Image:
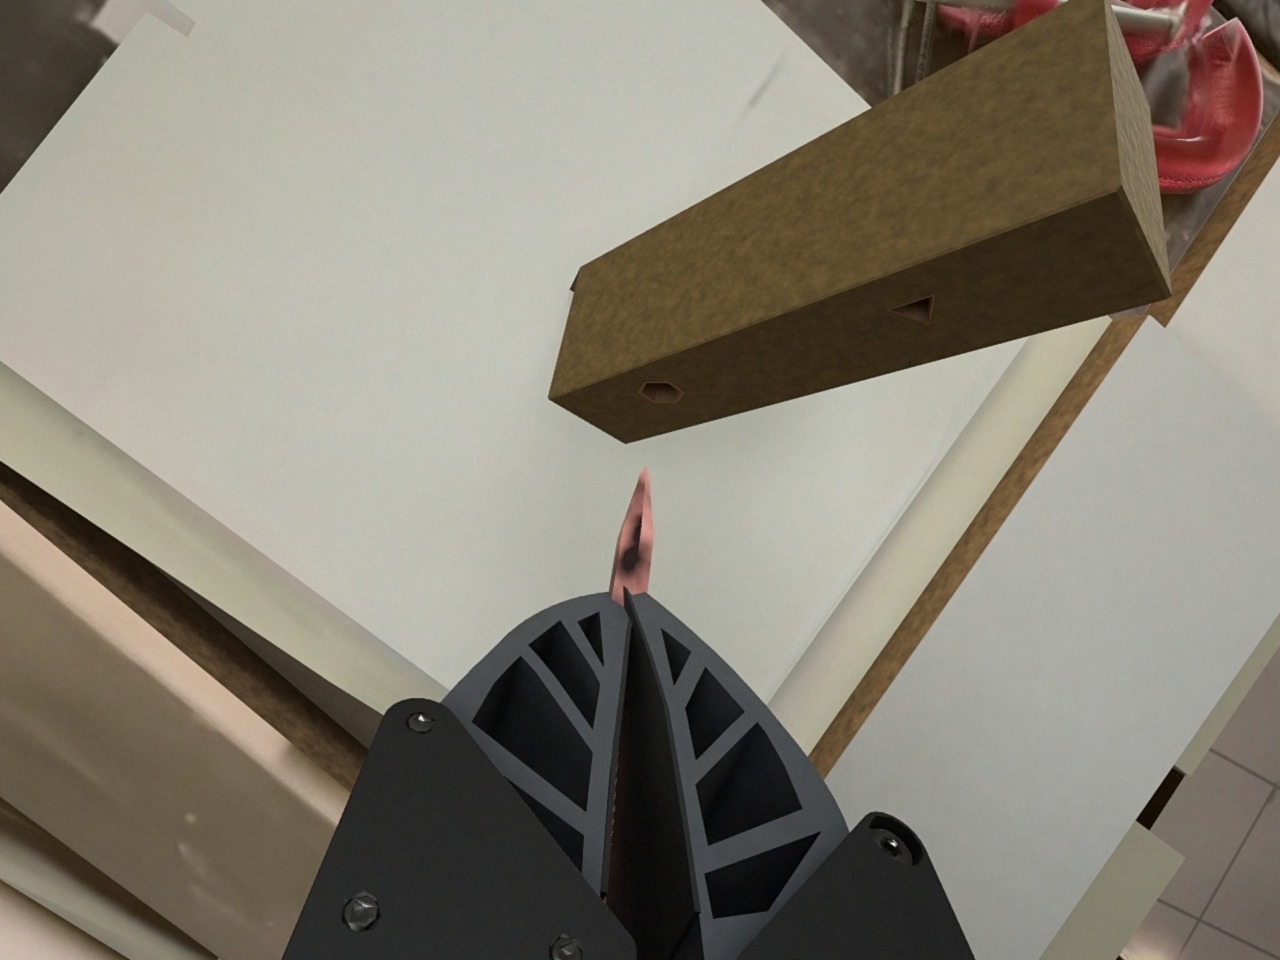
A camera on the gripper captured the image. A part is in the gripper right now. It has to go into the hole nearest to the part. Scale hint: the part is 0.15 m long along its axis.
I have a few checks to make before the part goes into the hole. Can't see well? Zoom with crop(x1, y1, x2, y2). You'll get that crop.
crop(490, 330, 810, 650)
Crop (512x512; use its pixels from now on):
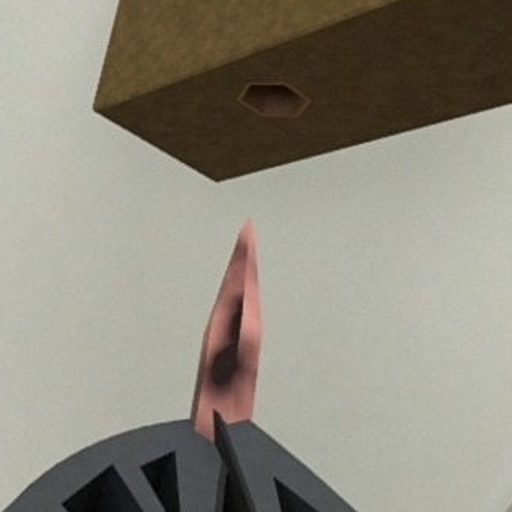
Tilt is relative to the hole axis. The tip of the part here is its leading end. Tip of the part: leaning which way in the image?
Left
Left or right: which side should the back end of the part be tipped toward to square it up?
Left
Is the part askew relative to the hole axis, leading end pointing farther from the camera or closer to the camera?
Farther
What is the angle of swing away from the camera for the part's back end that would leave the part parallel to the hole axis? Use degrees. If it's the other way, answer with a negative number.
22
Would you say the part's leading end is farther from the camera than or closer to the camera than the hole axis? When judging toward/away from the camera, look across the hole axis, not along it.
Closer
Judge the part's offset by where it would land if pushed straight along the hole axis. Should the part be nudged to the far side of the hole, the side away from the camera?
Yes
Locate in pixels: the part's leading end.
(249, 216)
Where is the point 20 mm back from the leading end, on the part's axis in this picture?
(232, 334)
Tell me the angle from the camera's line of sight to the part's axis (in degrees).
45
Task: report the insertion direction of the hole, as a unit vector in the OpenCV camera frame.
[0.17, -0.91, 0.37]
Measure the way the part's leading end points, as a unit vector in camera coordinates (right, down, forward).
[0.11, -0.72, 0.69]
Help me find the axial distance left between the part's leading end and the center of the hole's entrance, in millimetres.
18.7
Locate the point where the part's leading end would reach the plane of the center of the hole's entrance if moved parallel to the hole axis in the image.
(272, 92)
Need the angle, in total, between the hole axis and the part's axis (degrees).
22
